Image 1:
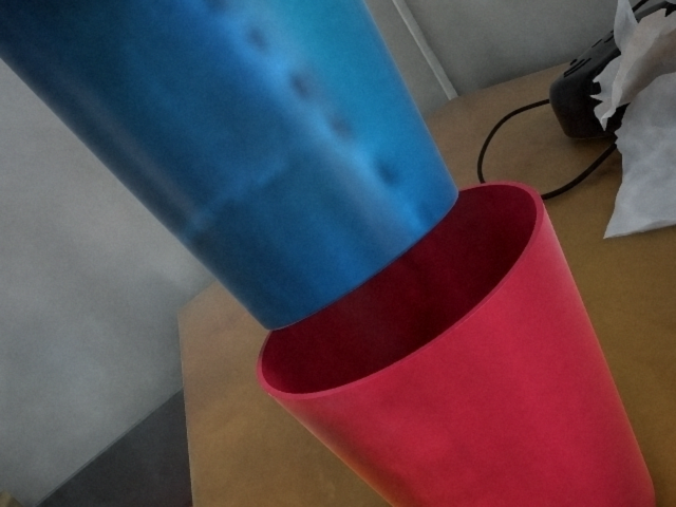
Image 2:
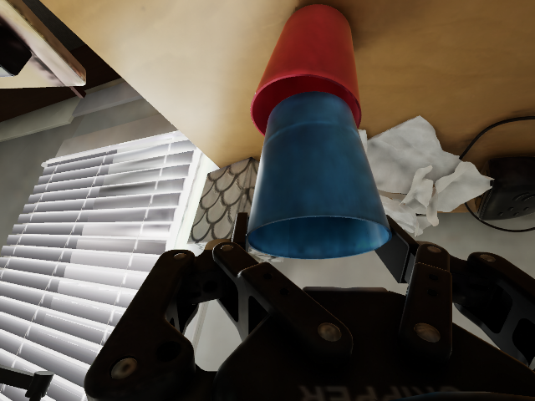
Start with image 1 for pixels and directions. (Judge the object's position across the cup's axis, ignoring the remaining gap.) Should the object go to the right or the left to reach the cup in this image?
The right
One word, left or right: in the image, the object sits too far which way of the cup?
left
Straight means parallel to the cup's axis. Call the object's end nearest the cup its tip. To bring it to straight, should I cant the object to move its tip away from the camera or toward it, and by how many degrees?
Tip away from the camera, 9°
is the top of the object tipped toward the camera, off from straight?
no
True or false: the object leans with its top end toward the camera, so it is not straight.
False
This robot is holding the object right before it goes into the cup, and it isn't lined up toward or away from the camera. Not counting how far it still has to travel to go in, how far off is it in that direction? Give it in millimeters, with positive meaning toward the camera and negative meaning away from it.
-5 mm
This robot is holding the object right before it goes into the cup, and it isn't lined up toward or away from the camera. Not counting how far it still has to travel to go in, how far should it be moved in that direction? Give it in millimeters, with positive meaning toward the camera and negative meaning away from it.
+5 mm
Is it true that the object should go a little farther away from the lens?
No
